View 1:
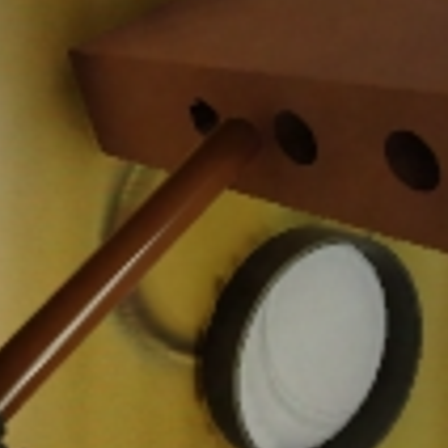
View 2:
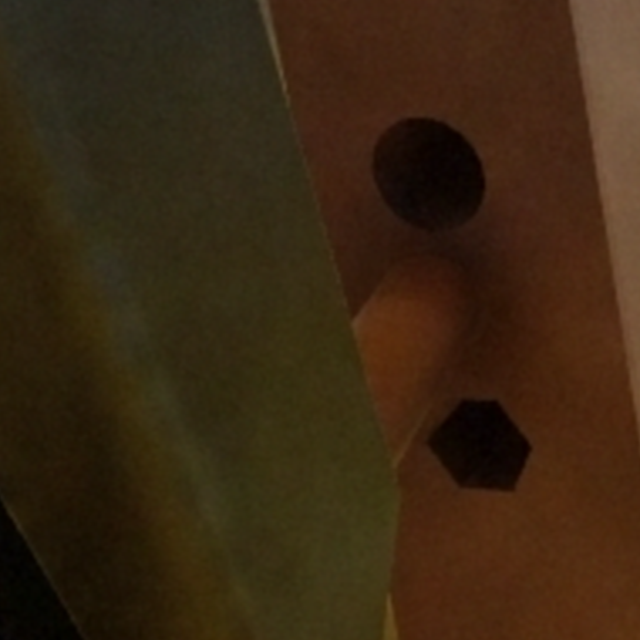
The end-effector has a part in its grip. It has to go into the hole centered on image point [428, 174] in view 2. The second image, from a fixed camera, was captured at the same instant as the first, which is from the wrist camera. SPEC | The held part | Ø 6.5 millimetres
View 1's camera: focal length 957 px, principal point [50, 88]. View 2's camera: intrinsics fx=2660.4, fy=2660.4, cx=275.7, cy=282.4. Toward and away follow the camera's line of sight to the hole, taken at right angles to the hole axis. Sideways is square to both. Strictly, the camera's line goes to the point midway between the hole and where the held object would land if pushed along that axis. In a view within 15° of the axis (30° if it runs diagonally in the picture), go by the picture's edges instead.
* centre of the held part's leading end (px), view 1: [245, 131]
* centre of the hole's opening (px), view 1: [294, 138]
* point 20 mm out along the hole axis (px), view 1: [173, 207]
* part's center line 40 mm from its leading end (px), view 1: [43, 343]
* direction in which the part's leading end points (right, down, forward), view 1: [0.68, -0.61, 0.41]
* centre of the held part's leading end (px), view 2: [432, 299]
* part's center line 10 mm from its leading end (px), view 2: [398, 352]
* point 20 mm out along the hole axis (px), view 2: [282, 310]
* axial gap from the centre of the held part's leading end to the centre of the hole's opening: 2 mm
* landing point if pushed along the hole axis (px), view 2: [442, 289]
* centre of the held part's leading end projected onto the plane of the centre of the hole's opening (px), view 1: [254, 127]
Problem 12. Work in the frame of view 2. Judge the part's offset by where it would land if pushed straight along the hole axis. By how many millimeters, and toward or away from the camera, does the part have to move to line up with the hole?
5 mm toward the camera.
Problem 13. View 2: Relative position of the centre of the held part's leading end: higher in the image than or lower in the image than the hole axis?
lower
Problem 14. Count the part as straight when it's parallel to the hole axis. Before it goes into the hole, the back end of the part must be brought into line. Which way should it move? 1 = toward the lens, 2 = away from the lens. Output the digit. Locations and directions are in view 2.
2
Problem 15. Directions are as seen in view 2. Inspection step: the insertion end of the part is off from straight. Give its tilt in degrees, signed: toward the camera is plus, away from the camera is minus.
-14°
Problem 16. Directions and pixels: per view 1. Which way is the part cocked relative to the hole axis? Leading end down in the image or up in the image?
up
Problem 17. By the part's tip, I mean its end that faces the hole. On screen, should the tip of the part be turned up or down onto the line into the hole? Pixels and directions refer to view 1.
down
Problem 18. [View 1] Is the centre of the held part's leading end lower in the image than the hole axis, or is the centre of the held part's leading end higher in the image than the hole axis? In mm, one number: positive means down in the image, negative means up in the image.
-4
